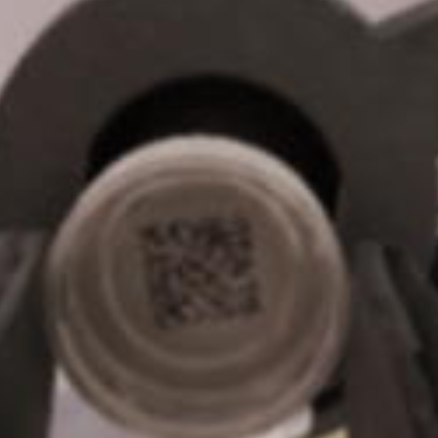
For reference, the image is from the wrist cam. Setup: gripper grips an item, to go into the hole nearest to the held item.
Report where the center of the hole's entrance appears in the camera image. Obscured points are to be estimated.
(210,206)

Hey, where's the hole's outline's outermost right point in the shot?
(342,221)

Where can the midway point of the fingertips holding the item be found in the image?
(202,235)

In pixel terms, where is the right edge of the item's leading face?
(335,283)

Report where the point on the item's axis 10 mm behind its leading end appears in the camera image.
(198,295)

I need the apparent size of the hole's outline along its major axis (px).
266

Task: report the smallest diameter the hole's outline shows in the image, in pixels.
254

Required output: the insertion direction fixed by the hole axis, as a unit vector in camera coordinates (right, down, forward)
[-0.02, -0.38, 0.93]

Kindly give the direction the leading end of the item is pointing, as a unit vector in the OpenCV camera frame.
[-0.03, -0.32, 0.95]

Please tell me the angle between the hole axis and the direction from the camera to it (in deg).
16

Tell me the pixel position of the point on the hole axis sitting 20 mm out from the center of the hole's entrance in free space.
(205,258)

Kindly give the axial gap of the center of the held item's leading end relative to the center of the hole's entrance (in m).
0.0232

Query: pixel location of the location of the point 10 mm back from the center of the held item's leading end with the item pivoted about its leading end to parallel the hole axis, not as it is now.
(197,300)

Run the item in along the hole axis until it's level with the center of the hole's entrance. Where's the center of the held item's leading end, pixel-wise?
(207,207)

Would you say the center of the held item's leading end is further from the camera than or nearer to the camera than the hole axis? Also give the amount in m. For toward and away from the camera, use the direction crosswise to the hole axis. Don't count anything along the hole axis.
0.0002 m further

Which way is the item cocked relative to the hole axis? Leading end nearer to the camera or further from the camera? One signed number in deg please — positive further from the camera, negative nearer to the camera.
3

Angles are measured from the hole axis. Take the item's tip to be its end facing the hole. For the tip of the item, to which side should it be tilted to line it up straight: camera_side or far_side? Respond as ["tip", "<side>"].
["tip", "camera_side"]

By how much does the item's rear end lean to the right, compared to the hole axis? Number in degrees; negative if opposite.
0

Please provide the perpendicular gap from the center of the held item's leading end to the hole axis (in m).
0.0004
